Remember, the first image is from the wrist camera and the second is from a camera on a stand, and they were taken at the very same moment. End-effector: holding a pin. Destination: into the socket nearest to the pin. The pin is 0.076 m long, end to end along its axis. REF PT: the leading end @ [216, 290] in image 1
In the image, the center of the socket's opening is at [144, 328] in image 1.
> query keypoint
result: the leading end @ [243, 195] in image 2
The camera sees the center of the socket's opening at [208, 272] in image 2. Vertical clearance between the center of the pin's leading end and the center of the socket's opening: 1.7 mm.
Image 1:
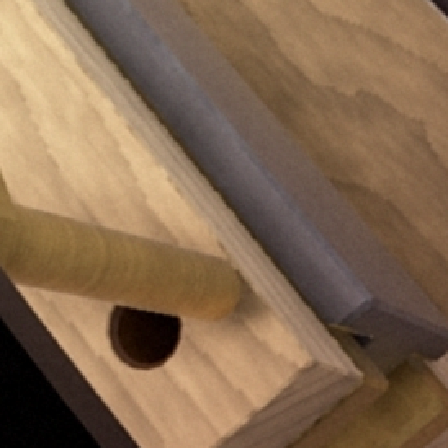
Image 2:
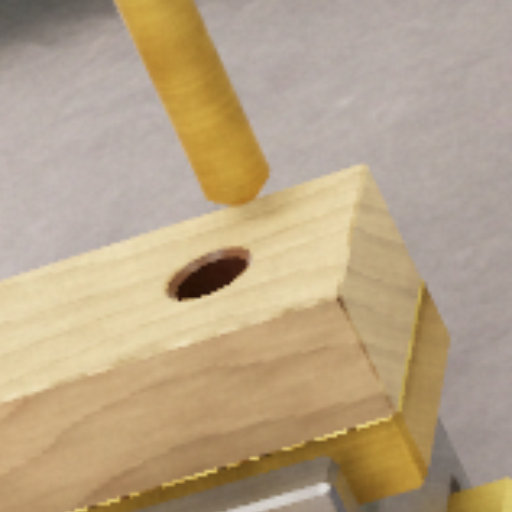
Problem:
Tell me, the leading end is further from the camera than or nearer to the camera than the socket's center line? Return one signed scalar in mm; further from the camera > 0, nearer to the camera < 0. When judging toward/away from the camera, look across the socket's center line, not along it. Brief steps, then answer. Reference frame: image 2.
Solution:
Image 2: leading end at [243, 195], socket at [208, 272]
Image 1: leading end at [216, 290], socket at [144, 328]
Let g be the gap along the axis, d the offset away from image 2's camera, and s the offset to the right in image 2
s ≈ 5.5 mm
In image 2 it looks 4.5 mm out along the axis: 0.91 g + 0.42 d = 4.5
In image 1 it looks -5.2 mm across the axis (down is positive): -0.96 d + 0.26 s = -5.2
Solving: g = 1.8 mm, d = 6.9 mm
Answer: 6.9
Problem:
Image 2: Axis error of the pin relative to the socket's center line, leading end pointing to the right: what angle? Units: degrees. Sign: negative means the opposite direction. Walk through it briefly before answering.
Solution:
Leading end at [243, 195]
10 mm back along its center line: [199, 97]
If it were straight, that would be at [195, 96]
The difference has a component of 2.6 px to the right
At about 12.12 px/mm, that's 2.6 / 12.12 = 0.2 mm
Its tail end leans asin(0.2 / 10) = 1° that way, so its leading end points to the left
Answer: -1
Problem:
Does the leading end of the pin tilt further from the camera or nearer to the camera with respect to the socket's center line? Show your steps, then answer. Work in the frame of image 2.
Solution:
If it were straight, the pin would be seen about 66° from end-on
It's seen about 63° from end-on
Its tail end leans 66 - 63 = 3° nearer to the camera, so its leading end points further from the camera
Answer: Further
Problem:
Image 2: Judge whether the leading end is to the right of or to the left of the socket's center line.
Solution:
Right
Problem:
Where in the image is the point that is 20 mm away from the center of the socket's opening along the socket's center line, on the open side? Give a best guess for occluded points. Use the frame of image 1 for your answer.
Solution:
[32, 293]
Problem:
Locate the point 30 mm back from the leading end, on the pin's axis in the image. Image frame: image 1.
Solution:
[42, 250]
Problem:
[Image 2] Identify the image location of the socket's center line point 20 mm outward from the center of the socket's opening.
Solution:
[108, 71]
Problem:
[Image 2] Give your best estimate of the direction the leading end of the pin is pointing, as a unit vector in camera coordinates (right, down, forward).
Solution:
[0.41, 0.80, 0.45]
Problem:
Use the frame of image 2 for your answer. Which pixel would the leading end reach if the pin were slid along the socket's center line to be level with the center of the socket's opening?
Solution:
[251, 212]
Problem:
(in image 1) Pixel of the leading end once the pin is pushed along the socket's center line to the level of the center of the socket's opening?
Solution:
[225, 293]
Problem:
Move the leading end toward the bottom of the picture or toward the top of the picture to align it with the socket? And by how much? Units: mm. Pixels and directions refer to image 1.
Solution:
Down, 5.5 mm
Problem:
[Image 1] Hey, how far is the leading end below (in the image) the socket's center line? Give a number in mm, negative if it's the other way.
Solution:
-5.5
